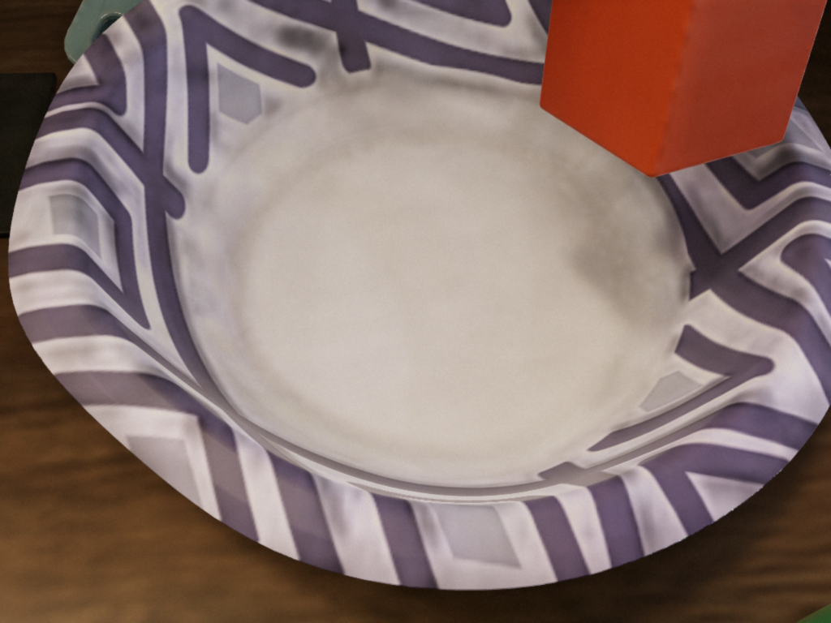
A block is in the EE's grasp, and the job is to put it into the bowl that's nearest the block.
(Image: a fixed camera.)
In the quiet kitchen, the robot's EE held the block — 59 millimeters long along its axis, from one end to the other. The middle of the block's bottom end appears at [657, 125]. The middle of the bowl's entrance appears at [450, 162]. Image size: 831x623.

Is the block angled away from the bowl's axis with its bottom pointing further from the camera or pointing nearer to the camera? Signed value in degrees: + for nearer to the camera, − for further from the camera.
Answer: 18.8

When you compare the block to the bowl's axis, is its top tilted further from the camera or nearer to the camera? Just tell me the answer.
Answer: Further

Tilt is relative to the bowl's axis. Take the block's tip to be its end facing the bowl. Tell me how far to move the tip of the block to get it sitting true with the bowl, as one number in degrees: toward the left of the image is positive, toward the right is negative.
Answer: 6.9°
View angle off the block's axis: 66.4°
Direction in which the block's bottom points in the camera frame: [-0.03, 0.80, 0.60]
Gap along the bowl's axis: 13 mm
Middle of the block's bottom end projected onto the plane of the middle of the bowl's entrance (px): [636, 176]
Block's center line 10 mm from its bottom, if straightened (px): [675, 81]
